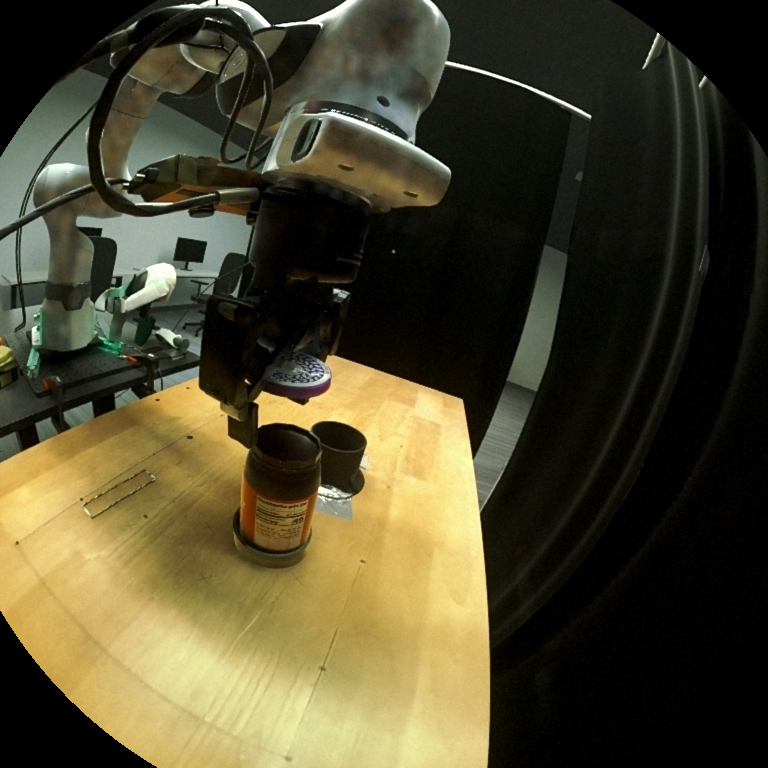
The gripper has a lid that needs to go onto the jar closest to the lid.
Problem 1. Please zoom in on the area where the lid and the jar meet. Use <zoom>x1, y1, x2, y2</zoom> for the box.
<zoom>150, 300, 340, 490</zoom>
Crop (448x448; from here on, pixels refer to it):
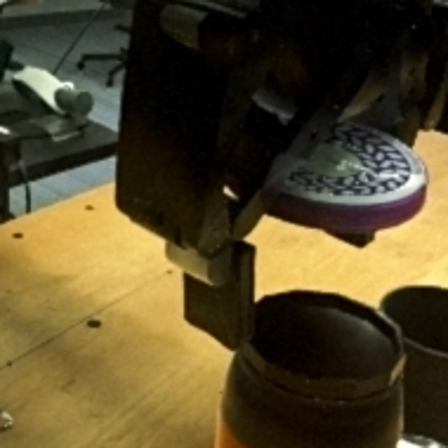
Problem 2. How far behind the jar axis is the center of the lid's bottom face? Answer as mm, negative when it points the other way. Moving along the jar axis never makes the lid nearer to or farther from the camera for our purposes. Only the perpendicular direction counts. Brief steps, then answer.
Leading end at (322, 176), jar at (324, 331)
Gap along the axis ≈ 59.8 mm
Pushed straight on, it lands at (295, 336)
Its miss has a component of 10.3 px toward the viewer
Scale that way ≈ 1.52 px/mm
Offset = 10.3 / 1.52 = 6.8 mm
Final answer: -6.8
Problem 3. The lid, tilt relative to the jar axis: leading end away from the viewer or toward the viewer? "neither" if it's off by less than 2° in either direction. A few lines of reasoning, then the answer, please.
If it were straight, the lid would be seen about 70° from end-on
It's seen about 64° from end-on
Its upper end leans 70 - 64 = 6° toward the viewer, so its leading end points away from the viewer
Final answer: Away
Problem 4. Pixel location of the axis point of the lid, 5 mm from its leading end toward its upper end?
(325, 162)
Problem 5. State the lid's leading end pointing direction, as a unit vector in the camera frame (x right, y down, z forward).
[-0.30, 0.87, 0.39]
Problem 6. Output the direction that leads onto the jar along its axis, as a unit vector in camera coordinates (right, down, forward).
[-0.28, 0.91, 0.30]
